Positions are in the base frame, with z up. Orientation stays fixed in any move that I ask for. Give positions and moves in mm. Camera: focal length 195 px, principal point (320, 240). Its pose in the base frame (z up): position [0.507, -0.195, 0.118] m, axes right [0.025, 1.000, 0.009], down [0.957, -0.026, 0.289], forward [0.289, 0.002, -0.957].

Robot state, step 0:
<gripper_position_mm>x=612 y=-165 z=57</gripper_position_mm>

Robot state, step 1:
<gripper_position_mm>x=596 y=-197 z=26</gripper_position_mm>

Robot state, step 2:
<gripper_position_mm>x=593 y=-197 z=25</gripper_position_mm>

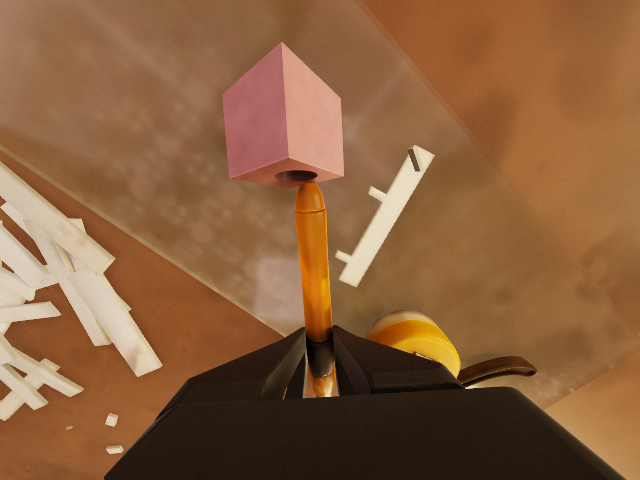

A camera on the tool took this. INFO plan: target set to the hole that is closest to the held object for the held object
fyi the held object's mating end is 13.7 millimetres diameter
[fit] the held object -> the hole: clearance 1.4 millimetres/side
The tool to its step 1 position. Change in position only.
x=3 y=0 z=1
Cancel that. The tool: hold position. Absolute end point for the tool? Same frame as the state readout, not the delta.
x=593 y=-197 z=25
